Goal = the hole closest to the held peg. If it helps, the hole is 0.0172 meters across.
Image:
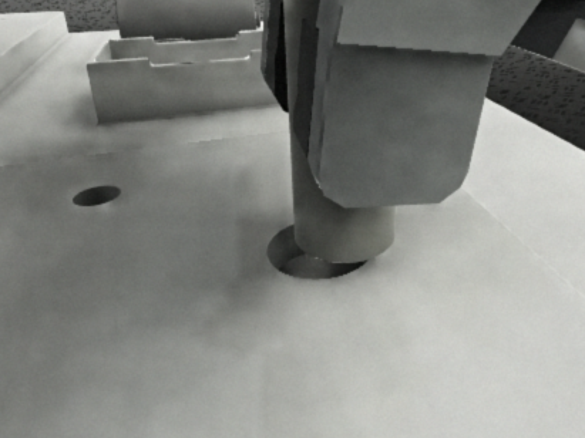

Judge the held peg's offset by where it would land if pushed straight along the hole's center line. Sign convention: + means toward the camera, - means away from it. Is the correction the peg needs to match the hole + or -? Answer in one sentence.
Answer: The correction is -.

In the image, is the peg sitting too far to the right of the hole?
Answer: Yes

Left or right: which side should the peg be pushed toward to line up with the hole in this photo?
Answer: left

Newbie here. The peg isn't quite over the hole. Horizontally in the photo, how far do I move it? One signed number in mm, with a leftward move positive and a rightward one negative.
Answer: +4 mm
